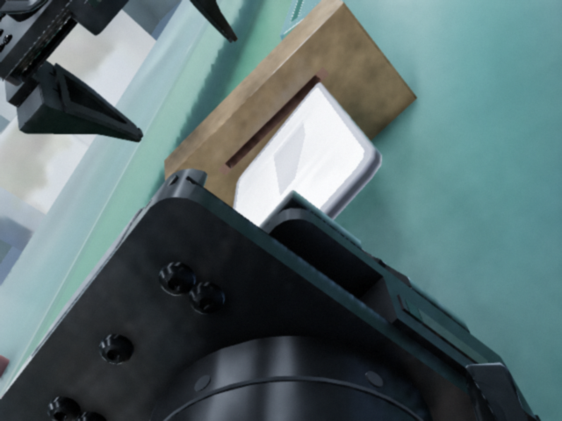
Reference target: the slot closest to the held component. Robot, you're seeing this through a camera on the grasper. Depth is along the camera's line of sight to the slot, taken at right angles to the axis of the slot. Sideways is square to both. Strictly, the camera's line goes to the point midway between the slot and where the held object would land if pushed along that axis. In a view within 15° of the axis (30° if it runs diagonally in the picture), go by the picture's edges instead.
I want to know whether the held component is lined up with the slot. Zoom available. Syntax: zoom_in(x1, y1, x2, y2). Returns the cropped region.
zoom_in(120, 0, 390, 270)
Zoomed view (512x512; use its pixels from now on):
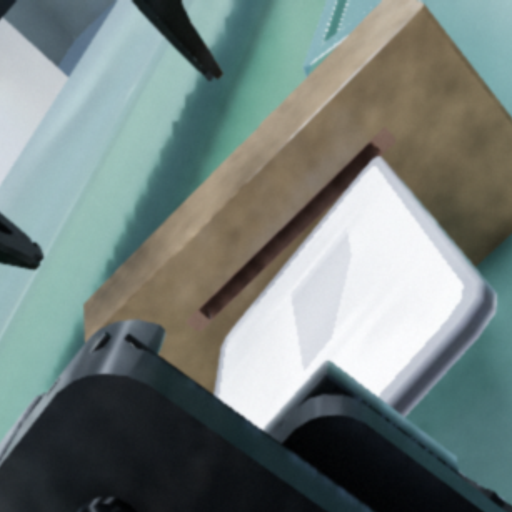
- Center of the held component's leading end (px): (302, 253)
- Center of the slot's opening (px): (288, 233)
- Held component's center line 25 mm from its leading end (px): (304, 271)
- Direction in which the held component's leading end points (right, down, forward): [-0.03, -0.37, 0.93]
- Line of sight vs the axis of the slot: 22°
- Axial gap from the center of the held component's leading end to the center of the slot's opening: 17 mm
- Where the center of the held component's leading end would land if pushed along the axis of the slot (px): (291, 237)
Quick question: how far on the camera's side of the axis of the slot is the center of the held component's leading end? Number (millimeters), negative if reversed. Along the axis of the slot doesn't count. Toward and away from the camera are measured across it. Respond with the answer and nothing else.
-2
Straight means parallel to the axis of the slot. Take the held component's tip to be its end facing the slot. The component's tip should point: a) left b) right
a
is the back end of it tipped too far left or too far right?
left
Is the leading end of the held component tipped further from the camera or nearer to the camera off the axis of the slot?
Further
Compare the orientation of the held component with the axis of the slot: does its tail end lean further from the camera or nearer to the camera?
Nearer
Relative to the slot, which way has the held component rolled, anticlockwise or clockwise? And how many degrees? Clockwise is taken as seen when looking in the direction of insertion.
7° anticlockwise
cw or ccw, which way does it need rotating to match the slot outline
cw
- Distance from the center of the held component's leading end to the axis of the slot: 2 mm
